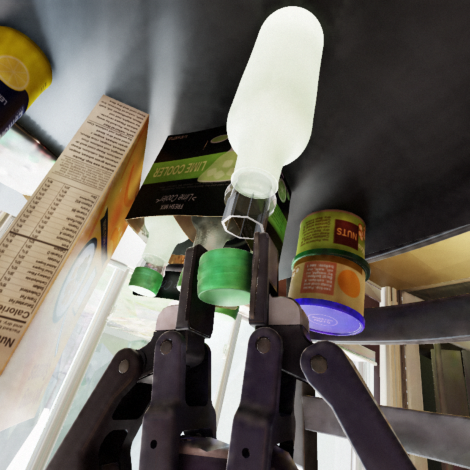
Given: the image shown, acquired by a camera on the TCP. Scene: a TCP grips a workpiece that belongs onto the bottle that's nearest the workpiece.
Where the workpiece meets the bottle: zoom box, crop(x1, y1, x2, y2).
crop(150, 170, 300, 320)
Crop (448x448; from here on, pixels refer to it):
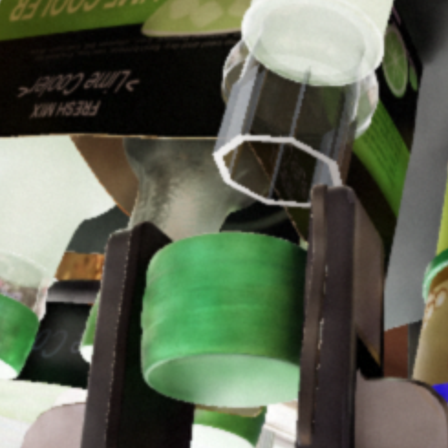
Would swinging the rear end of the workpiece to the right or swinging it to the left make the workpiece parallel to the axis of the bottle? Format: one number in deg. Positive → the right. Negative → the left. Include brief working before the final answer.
Leading end at (235, 267)
10 mm back along its center line: (233, 331)
If it were straight, that would be at (219, 329)
The difference has a component of 14.5 px to the right
At about 7.03 px/mm, that's 14.5 / 7.03 = 2.1 mm
Its rear end leans asin(2.1 / 10) = 12° that way, so its leading end points to the left
Final answer: -12
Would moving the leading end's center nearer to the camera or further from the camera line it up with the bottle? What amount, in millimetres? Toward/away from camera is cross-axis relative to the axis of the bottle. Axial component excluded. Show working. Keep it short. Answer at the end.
Leading end at (235, 267), bottle at (278, 173)
Gap along the axis ≈ 17.3 mm
Pushed straight on, it lands at (261, 170)
Its miss has a component of 1.9 px further from the camera
Scale that way ≈ 3.28 px/mm
Offset = 1.9 / 3.28 = 0.6 mm
Final answer: nearer, 0.6 mm
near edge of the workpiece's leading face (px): (245, 227)
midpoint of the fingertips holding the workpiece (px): (243, 231)
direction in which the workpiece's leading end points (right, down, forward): [0.02, -0.87, 0.50]
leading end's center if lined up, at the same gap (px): (253, 270)
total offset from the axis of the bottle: 2.7 mm
